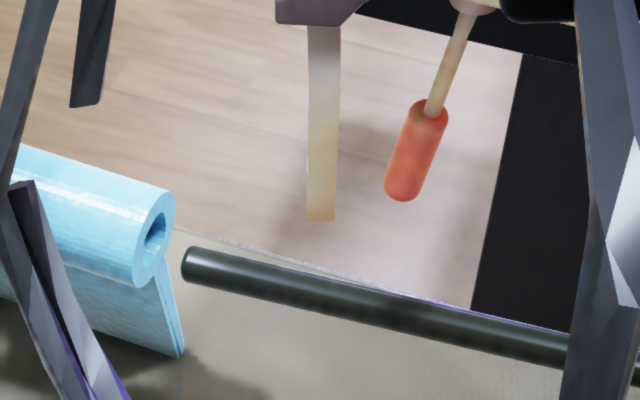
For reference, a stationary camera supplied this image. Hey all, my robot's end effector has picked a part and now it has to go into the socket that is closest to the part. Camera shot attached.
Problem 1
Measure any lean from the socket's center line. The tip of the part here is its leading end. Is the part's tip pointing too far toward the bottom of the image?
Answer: Yes

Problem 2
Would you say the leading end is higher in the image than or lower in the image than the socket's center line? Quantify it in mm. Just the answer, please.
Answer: 3 mm lower

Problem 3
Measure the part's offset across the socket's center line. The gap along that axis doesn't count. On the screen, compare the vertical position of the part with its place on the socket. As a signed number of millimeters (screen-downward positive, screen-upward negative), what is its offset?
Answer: +3 mm

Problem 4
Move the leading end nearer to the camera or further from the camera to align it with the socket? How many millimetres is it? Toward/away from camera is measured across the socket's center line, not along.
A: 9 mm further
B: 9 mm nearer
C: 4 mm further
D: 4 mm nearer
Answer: D

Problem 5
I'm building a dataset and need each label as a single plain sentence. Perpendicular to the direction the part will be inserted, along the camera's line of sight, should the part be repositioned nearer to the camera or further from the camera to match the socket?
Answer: It should be repositioned nearer to the camera.

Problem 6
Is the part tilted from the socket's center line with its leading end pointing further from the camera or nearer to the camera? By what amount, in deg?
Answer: 3° nearer

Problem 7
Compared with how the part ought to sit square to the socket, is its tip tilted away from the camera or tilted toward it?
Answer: Toward it
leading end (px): (183, 262)
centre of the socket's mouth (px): (154, 239)
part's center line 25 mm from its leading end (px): (290, 287)
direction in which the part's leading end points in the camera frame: [-0.97, -0.22, 0.14]
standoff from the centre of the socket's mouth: 7 mm
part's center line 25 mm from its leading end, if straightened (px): (287, 296)
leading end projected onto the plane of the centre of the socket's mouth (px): (154, 252)
